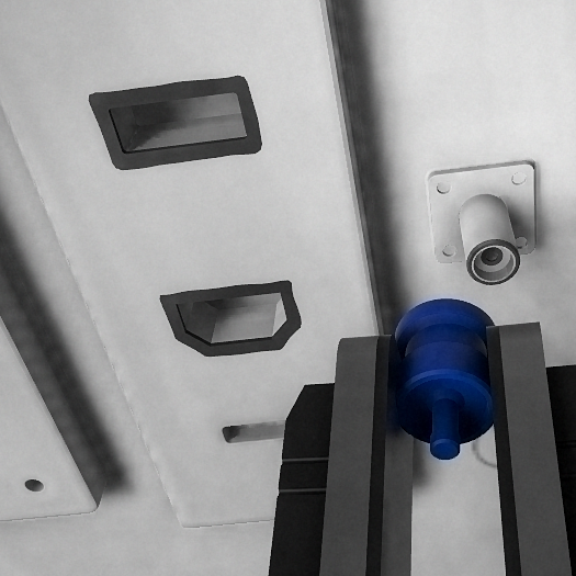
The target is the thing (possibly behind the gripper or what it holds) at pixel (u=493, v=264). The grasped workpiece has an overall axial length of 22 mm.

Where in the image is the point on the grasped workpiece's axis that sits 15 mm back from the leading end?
(445, 411)

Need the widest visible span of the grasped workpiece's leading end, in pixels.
103 px

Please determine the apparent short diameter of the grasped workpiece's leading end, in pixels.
80 px

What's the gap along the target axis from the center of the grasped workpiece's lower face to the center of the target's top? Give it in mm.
17.0 mm

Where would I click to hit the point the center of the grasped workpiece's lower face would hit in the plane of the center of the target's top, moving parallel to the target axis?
(438, 271)

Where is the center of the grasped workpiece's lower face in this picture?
(446, 338)

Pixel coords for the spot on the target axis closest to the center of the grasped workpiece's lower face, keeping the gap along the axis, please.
(507, 330)

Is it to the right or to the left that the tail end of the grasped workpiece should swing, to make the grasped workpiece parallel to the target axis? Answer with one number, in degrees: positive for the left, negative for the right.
-4.5

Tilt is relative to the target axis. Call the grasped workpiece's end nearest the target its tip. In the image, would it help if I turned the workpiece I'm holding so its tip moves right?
No

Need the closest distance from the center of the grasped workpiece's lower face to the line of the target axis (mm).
8.7 mm

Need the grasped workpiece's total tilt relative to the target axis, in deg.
4.6 degrees
